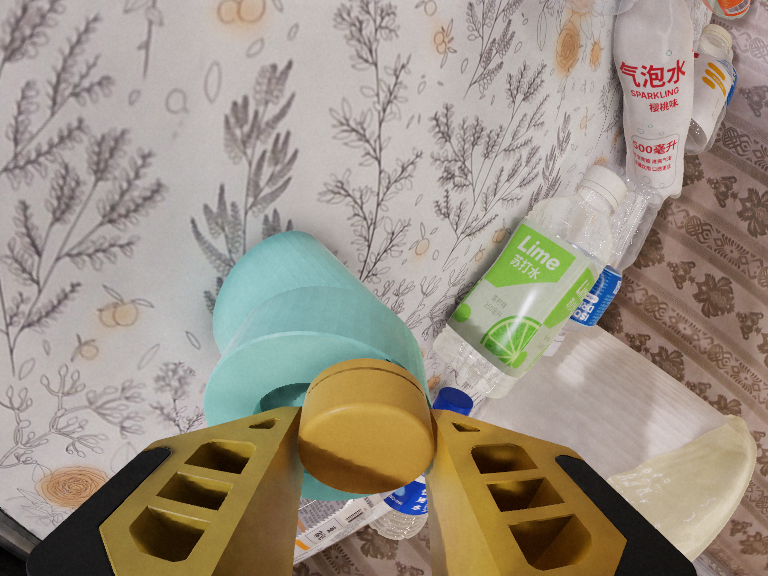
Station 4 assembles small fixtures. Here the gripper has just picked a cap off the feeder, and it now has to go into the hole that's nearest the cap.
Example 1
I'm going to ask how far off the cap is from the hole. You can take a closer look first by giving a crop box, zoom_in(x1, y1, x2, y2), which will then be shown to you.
zoom_in(260, 186, 650, 576)
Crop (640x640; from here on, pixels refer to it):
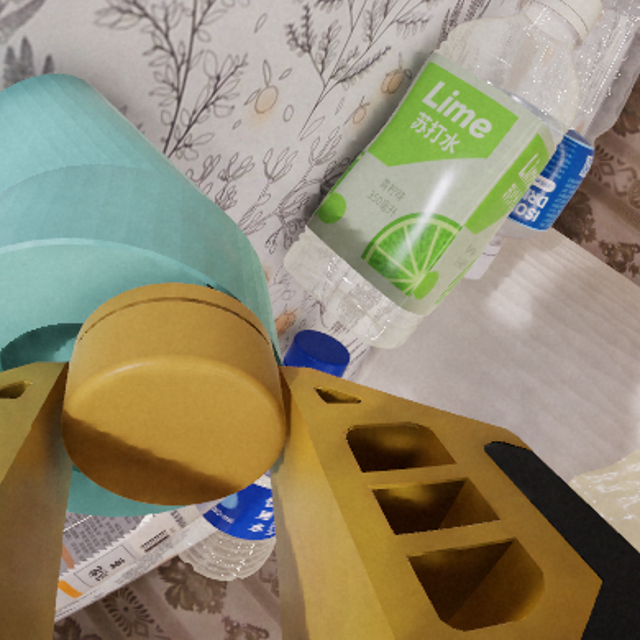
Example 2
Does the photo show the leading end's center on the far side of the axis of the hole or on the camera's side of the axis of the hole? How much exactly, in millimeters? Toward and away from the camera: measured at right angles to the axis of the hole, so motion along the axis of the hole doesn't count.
camera's side, 14.6 mm
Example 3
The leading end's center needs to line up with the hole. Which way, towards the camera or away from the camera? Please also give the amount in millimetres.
away, 14.6 mm
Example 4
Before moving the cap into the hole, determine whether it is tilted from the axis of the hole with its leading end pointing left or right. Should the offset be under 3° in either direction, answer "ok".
ok
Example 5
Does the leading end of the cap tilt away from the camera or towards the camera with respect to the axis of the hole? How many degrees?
0°
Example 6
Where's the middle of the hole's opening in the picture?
x=91, y=407
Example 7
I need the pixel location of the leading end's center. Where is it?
x=173, y=363
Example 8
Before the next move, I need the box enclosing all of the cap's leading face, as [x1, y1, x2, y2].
[73, 281, 273, 430]
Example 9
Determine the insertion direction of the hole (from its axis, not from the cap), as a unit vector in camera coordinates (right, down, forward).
[-0.02, -0.39, 0.92]
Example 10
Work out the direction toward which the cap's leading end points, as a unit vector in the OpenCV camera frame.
[-0.04, -0.40, 0.92]
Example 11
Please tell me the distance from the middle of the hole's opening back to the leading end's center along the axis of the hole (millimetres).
3.1 mm
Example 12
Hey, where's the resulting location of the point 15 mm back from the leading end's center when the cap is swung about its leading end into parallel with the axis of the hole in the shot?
x=171, y=437
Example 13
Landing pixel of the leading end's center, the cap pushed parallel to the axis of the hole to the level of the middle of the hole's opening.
x=173, y=350
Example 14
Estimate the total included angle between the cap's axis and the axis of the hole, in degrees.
1°
